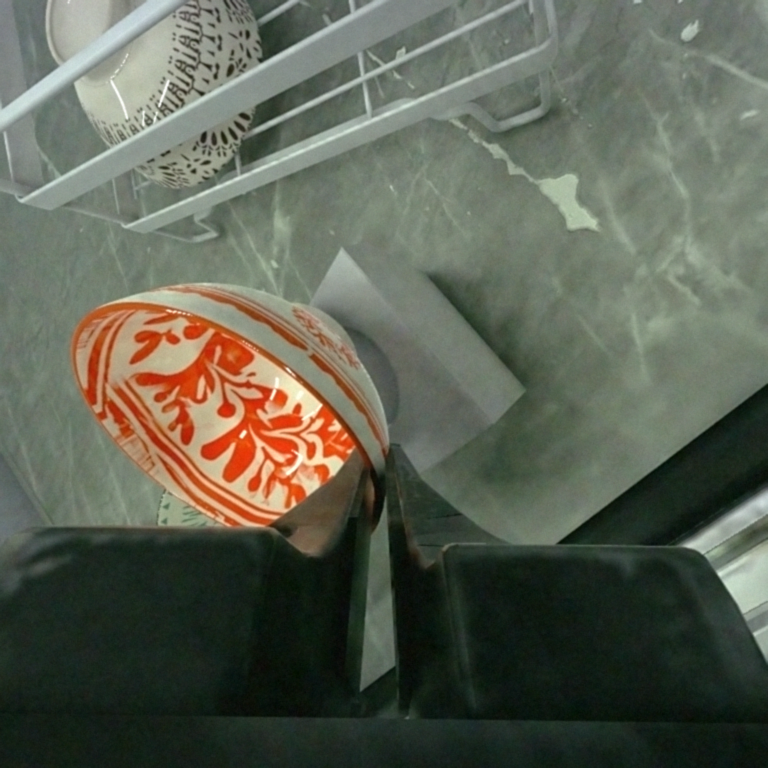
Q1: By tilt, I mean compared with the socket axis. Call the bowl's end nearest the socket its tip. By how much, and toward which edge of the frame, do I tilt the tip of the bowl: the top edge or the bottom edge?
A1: 21° toward the bottom edge
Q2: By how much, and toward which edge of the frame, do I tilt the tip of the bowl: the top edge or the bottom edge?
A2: 21° toward the bottom edge
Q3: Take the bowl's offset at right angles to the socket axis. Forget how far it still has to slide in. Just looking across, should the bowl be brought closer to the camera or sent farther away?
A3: closer
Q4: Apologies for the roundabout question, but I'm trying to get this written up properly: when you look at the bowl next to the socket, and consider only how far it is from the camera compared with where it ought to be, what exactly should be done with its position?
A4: Move it closer to the camera
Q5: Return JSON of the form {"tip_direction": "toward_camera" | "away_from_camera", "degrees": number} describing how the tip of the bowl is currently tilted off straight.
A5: {"tip_direction": "away_from_camera", "degrees": 5}
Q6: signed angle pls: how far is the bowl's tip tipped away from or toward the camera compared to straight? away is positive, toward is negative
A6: +5°
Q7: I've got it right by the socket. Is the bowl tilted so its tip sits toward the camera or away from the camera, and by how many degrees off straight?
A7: Tip away from the camera, 5°
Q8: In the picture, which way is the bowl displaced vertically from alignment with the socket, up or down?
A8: Up
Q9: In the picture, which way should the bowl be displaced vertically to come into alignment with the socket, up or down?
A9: Down
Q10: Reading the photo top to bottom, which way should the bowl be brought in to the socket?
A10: Toward the bottom
